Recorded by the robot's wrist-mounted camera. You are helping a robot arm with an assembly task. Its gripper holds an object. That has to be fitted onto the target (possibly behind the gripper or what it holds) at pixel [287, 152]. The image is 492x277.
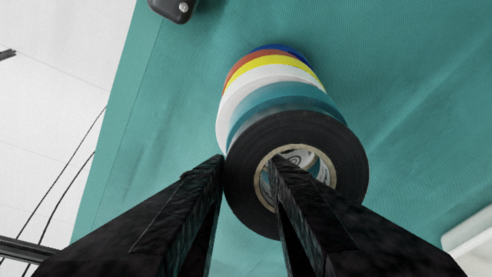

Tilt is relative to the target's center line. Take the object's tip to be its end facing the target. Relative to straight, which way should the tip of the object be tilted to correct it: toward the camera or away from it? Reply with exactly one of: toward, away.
toward
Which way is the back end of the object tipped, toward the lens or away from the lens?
Toward the lens
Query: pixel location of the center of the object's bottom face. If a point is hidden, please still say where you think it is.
[289, 165]
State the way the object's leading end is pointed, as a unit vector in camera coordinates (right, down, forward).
[0.05, -0.30, 0.95]
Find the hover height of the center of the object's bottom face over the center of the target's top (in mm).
11.6
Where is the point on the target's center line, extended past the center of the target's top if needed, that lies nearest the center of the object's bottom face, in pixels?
[290, 165]
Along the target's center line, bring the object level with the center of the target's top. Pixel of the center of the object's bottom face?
[286, 152]
